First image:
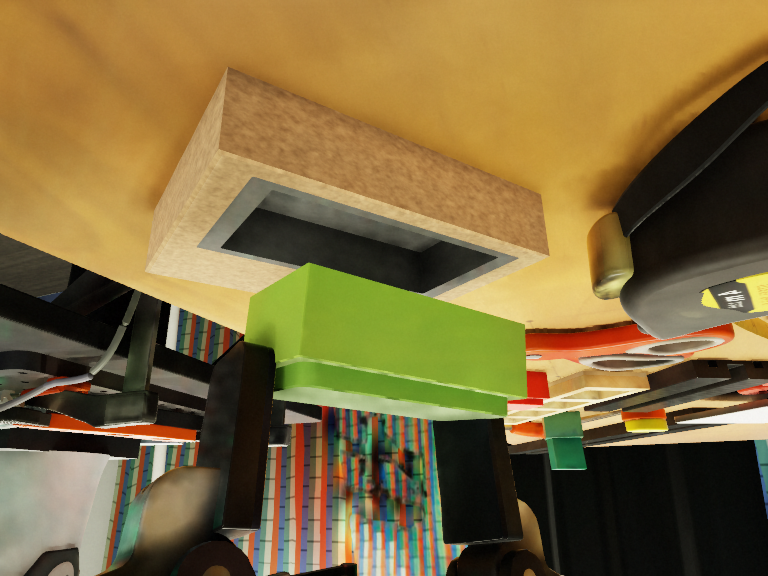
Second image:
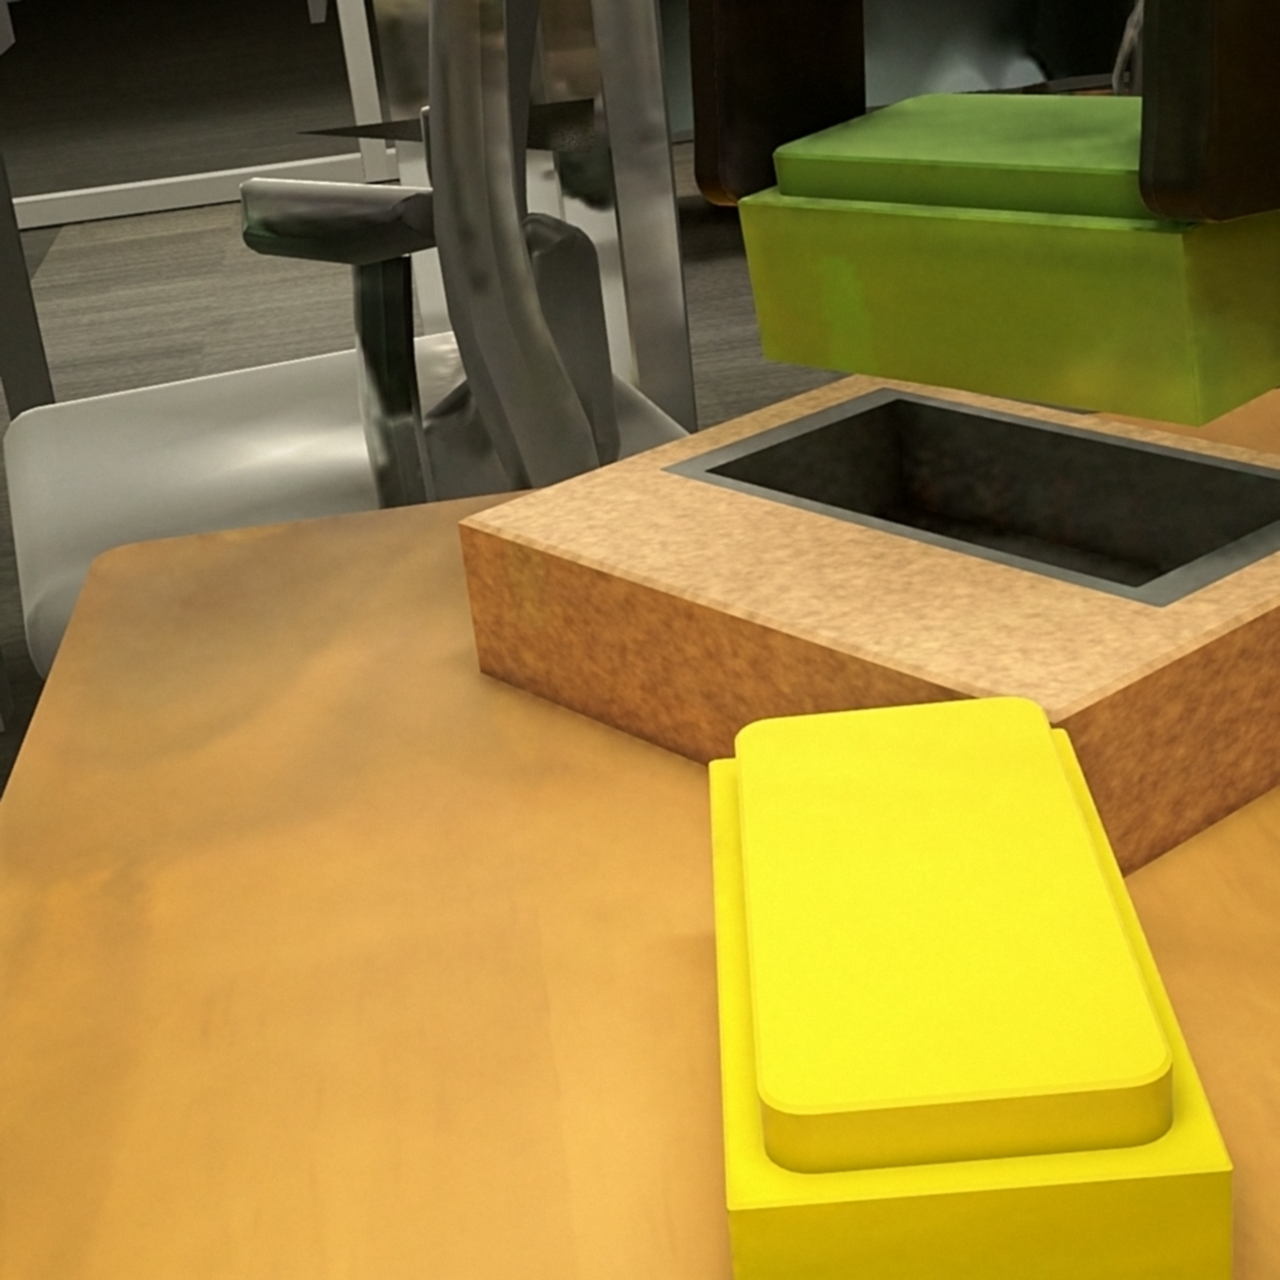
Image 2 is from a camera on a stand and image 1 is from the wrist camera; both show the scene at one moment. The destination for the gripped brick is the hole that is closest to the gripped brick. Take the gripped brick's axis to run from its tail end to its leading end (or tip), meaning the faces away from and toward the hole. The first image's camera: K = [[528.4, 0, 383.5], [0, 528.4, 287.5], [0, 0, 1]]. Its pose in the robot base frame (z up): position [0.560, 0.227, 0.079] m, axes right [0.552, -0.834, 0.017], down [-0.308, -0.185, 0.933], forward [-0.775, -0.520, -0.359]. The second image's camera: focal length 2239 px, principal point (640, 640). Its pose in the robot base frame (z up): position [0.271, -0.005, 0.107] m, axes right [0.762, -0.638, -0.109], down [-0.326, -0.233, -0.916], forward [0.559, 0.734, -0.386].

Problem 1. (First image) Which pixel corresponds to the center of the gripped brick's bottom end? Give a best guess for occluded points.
(391, 310)

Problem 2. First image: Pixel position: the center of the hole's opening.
(363, 252)

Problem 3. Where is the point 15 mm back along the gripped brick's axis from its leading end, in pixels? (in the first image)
(388, 369)

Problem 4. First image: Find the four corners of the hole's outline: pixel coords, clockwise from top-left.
(270, 189), (498, 257), (423, 294), (220, 248)

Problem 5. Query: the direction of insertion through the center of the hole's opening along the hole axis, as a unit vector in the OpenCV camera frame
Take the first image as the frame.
[-0.02, -0.93, 0.36]

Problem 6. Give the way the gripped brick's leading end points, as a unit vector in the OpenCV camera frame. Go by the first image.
[0.06, -0.94, 0.33]

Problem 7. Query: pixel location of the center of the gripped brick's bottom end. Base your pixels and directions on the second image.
(1059, 344)

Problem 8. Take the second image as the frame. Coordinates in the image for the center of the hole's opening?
(1001, 481)

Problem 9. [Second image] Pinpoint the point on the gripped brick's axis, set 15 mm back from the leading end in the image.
(1042, 212)

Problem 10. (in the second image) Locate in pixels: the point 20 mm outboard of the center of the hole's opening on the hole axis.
(993, 310)

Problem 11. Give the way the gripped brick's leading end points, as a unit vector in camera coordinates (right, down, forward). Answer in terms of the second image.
[0.19, 0.90, 0.39]

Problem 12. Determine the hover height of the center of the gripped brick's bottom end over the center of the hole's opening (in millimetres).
16

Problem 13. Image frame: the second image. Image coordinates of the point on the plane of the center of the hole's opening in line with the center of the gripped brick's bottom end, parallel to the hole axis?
(1064, 482)

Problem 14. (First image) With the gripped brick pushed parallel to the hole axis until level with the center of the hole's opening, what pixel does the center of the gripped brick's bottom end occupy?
(390, 253)

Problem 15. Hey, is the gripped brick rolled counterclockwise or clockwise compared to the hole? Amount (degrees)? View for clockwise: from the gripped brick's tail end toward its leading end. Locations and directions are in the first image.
1 deg clockwise

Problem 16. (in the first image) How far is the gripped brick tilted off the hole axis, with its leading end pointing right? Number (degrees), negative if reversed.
4

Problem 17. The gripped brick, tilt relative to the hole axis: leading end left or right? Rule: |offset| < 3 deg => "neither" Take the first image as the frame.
right

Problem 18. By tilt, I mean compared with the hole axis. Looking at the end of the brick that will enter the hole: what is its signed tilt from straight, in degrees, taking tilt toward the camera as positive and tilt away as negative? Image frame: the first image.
2°

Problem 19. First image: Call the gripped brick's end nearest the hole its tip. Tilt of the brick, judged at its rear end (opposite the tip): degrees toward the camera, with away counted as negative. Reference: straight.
-2°

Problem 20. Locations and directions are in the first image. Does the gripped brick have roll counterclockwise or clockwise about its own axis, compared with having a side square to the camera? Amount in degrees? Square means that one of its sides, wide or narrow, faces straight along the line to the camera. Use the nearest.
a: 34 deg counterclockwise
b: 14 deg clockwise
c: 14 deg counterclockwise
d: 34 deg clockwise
d

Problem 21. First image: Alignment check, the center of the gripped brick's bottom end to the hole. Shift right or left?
left

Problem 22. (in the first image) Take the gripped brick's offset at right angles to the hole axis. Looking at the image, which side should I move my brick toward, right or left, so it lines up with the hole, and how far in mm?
Left, 7 mm
